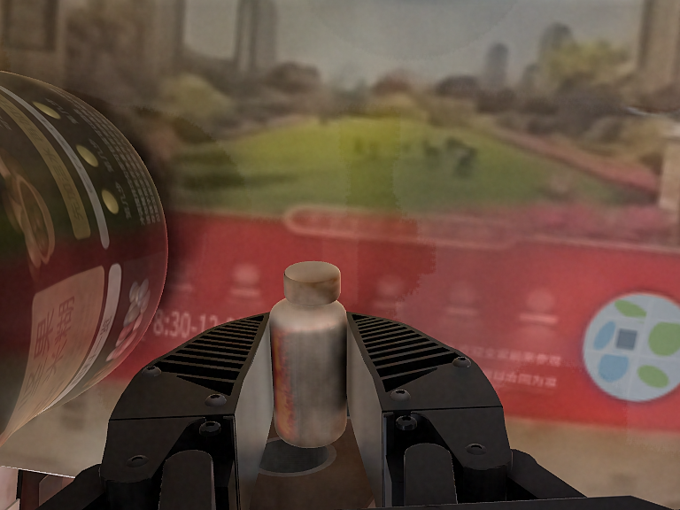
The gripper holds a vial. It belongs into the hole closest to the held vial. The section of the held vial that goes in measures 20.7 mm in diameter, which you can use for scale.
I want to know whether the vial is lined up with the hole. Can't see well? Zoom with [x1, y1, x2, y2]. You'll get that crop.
[120, 140, 490, 510]
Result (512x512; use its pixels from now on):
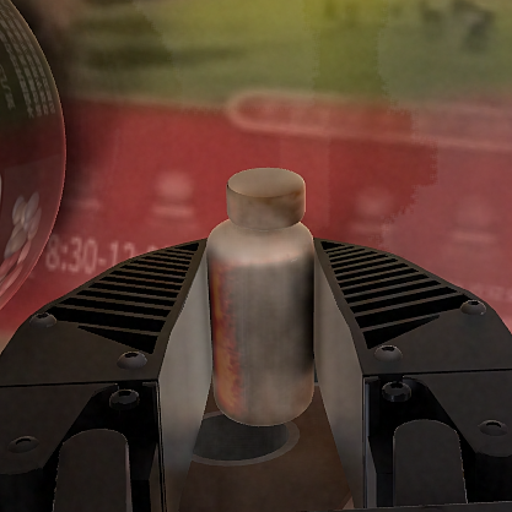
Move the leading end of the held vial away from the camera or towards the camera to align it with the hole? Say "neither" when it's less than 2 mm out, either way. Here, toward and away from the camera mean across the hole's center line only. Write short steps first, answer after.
Leading end at [263, 398], hole at [235, 435]
Gap along the axis ≈ 5.6 mm
Pushed straight in, it lands at [264, 423]
Its miss has a component of 10.6 px away from the camera
Scale that way ≈ 2.11 px/mm
Offset = 10.6 / 2.11 = 5.0 mm
Final answer: towards
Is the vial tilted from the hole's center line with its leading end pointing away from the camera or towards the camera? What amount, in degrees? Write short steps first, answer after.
If it were straight, the vial would be seen about 67° from end-on
It's seen about 53° from end-on
Its tail end leans 67 - 53 = 14° towards the camera, so its leading end points away from the camera
Final answer: away, 14°
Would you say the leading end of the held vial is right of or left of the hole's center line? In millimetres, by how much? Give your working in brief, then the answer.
Leading end at [263, 398], hole at [235, 435]
Gap along the axis ≈ 5.6 mm
Pushed straight in, it lands at [264, 423]
Its miss has a component of 28.9 px right
Scale that way ≈ 4.9 px/mm
Offset = 28.9 / 4.9 = 5.9 mm
Final answer: right, 5.9 mm
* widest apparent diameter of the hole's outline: 108 px
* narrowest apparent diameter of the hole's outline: 47 px
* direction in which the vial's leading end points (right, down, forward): [0.00, 0.93, 0.37]
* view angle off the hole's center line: 65°
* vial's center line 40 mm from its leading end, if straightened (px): [260, 208]
